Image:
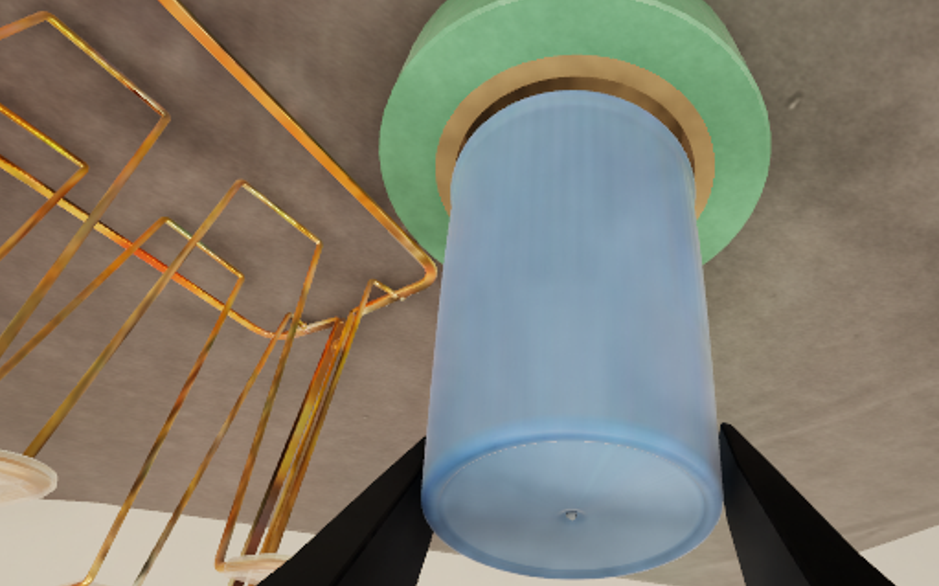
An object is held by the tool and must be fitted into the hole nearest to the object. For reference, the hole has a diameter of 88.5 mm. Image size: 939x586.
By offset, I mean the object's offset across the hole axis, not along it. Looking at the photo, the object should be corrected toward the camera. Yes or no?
No
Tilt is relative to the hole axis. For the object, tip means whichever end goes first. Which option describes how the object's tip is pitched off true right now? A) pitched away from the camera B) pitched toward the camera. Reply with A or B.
A
